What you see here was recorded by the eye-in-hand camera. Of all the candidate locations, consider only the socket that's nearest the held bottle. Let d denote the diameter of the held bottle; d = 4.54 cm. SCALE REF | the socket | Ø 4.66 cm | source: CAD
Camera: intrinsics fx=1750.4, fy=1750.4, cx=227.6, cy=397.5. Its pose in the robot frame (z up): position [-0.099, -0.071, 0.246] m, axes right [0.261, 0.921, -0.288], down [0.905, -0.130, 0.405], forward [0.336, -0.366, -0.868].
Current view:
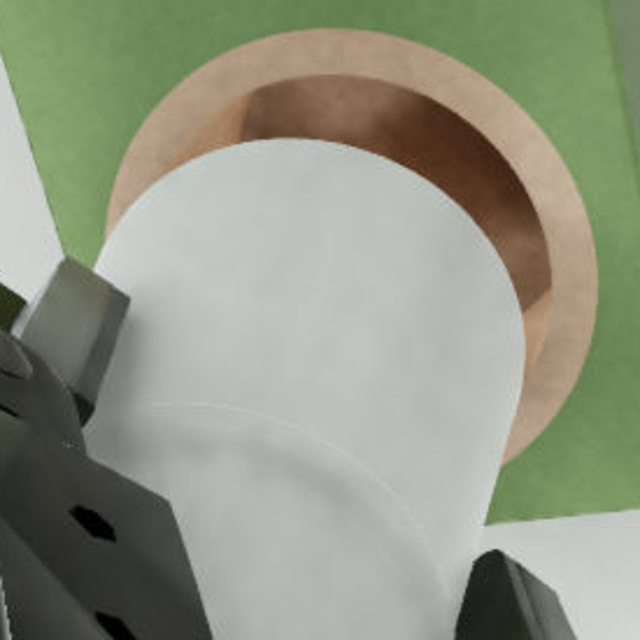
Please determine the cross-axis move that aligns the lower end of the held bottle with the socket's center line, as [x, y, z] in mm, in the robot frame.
[-0.5, 0.0, 0.0]
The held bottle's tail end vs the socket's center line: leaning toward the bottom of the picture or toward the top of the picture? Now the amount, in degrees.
down, 5°
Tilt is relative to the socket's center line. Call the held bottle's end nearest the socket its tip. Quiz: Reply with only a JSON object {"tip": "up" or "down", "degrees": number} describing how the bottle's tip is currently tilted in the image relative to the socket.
{"tip": "up", "degrees": 5}
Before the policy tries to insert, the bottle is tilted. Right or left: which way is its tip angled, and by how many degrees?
Left, 5 degrees
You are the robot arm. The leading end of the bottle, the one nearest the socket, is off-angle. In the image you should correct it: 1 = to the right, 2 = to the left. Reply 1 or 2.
1
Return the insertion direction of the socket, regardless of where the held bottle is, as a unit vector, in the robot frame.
[0.00, 0.00, -1.00]
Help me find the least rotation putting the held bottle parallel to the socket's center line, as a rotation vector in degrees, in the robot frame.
[4, -6, 0]
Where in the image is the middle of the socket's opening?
(341, 279)
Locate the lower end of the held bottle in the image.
(303, 342)
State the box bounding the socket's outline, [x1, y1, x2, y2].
[145, 74, 551, 466]
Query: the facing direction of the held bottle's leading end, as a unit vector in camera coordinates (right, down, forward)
[0.20, -0.49, 0.85]
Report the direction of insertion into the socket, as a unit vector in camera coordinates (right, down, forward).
[0.29, -0.41, 0.87]
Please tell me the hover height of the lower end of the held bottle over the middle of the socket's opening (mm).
17.5 mm
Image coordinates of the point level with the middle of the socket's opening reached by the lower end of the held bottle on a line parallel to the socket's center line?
(342, 283)
